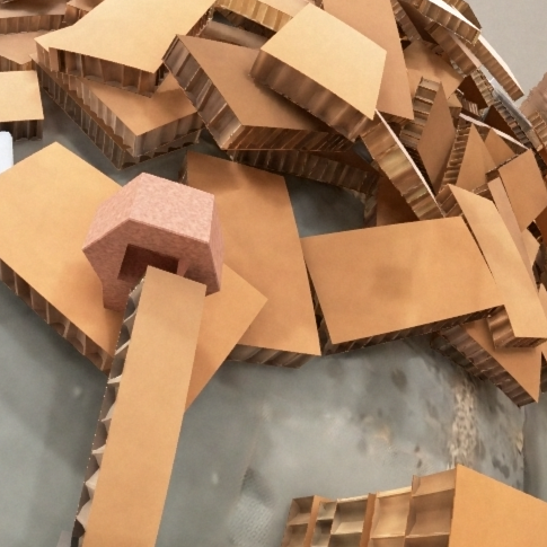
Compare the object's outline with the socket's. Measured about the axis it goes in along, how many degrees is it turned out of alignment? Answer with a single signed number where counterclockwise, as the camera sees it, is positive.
-6 degrees
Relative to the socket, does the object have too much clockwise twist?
Yes.
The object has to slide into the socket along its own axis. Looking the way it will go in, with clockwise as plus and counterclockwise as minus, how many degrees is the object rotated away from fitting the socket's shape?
+6°
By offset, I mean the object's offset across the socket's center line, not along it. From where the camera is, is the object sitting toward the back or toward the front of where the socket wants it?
back
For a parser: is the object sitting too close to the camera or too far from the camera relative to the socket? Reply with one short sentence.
It is too far from the camera.
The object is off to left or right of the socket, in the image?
Right
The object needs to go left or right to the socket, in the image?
Left
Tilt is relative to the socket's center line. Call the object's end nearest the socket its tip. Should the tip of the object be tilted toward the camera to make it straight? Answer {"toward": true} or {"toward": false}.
{"toward": false}
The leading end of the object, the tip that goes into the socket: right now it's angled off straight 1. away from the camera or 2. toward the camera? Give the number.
2
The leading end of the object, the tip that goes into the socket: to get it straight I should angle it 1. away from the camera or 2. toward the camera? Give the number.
1
